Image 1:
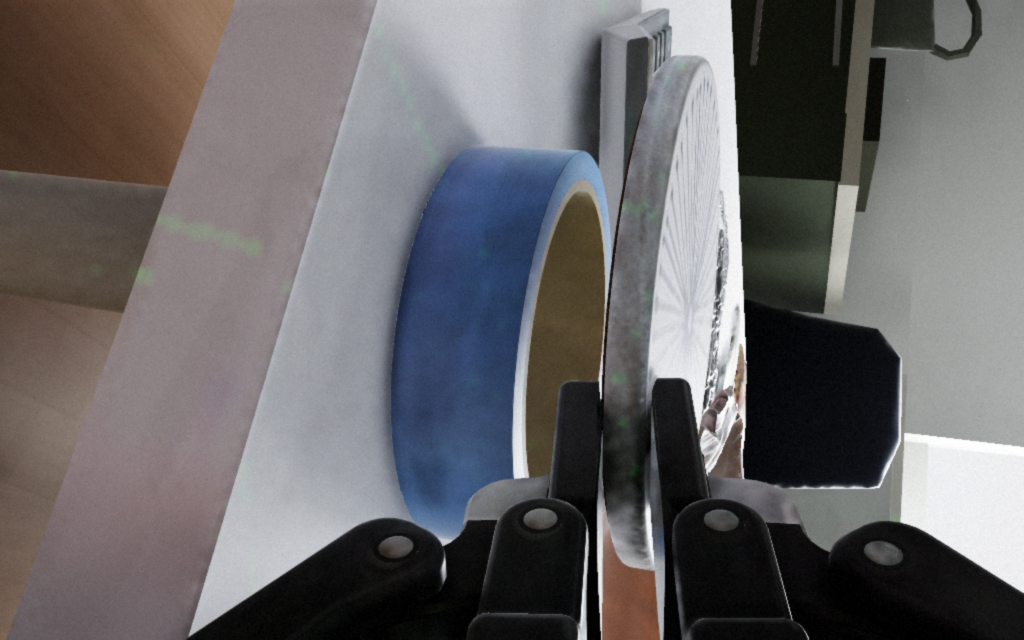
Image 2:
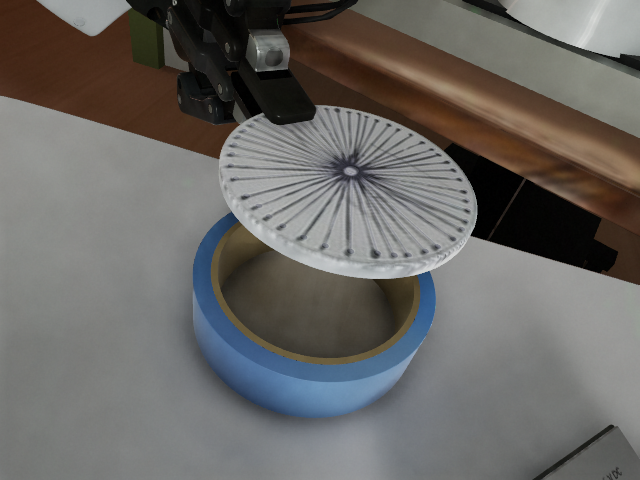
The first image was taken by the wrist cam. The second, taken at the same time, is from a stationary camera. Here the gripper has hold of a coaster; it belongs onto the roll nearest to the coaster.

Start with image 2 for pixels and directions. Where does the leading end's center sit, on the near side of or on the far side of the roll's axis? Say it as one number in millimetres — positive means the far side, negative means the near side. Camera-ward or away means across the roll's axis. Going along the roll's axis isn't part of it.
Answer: 29

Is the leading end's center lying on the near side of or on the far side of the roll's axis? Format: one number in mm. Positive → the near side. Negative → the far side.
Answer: -29

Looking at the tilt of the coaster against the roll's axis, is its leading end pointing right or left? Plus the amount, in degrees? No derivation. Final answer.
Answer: 0°

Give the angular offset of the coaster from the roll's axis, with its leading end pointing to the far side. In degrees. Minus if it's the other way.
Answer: -1

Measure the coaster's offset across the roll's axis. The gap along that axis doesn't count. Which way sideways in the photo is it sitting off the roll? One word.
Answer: right

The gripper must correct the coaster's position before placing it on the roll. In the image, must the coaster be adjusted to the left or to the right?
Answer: To the left
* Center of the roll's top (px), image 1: x=570, y=352
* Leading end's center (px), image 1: x=652, y=312
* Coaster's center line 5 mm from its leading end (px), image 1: x=676, y=314
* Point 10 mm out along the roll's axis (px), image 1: x=611, y=357
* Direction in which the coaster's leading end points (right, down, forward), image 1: [-0.95, -0.09, 0.29]
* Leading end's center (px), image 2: x=347, y=185
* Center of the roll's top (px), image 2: x=318, y=271
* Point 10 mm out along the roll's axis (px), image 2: x=323, y=254
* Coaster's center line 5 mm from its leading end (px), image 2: x=350, y=175
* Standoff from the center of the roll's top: 23 mm
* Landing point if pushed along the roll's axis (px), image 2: x=336, y=225
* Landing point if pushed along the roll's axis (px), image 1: x=547, y=302
